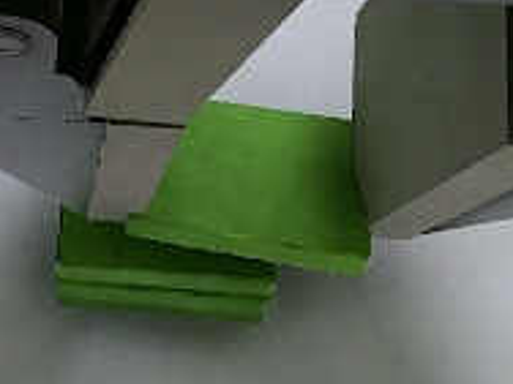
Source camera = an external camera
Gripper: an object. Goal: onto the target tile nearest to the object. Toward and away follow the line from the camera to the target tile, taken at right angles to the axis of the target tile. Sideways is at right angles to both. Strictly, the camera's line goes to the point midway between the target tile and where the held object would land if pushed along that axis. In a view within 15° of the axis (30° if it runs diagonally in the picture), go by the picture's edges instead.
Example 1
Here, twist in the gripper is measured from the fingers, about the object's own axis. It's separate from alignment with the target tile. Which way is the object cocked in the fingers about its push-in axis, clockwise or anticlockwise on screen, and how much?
clockwise, 10°
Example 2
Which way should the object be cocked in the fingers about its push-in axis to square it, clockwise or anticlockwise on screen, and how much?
anticlockwise, 10°
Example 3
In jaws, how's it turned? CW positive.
+10°
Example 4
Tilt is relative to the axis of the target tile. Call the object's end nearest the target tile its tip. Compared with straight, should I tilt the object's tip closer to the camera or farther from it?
Farther from the camera.
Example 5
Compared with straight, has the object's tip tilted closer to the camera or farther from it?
Closer to the camera.
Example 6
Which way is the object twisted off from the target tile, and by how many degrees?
Clockwise, 9°
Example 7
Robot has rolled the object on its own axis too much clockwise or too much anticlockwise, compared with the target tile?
clockwise
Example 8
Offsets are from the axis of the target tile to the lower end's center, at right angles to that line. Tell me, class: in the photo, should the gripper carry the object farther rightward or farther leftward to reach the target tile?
It should carry it farther leftward.
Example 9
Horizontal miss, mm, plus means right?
9.5 mm
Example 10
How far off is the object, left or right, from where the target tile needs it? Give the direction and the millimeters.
9.5 mm right
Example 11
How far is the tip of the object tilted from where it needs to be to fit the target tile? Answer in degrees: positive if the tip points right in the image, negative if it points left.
+2°
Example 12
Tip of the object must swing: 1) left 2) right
1
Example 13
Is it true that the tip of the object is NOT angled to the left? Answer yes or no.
yes
